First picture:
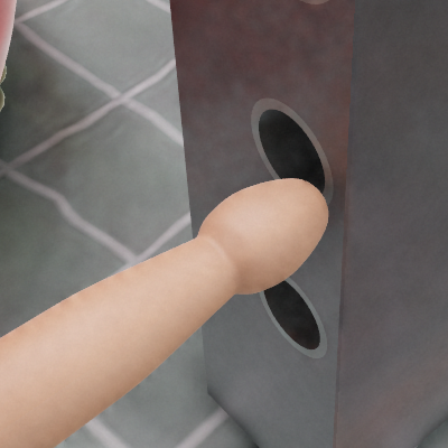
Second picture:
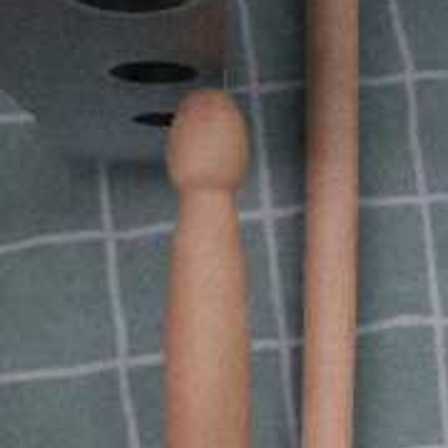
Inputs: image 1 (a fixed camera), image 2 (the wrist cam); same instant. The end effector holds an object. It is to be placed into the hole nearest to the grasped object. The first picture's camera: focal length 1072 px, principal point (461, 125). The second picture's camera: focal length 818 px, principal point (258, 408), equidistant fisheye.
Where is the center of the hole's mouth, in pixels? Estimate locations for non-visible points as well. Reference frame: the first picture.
(291, 154)

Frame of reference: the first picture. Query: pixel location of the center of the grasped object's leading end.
(317, 197)

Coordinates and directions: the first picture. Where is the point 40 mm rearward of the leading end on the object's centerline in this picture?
(82, 355)

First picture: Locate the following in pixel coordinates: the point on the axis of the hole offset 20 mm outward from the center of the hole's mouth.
(183, 219)

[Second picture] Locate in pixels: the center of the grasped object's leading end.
(208, 88)

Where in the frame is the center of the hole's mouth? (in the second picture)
(154, 73)

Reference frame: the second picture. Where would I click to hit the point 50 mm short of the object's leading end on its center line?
(207, 373)

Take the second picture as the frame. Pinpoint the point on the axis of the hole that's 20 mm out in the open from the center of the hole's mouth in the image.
(150, 184)

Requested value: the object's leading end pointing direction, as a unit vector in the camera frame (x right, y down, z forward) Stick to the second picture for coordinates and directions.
[0.00, -0.99, -0.15]

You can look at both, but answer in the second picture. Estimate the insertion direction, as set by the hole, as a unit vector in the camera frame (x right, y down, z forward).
[0.02, -0.99, -0.14]

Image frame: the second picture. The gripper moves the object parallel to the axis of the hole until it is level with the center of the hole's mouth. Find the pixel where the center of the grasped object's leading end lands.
(208, 73)

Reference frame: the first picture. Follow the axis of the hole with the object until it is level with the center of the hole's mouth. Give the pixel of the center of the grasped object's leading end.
(332, 188)

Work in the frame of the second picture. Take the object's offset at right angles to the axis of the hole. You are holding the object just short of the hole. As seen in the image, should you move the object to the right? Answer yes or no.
No

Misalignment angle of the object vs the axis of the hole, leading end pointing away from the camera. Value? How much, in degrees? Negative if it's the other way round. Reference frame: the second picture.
-1

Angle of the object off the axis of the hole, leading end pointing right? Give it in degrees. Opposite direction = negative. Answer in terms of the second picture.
-1

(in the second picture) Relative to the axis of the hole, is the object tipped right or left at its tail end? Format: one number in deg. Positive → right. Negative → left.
1

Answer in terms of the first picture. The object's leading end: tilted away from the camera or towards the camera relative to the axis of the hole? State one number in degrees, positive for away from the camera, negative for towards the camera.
0
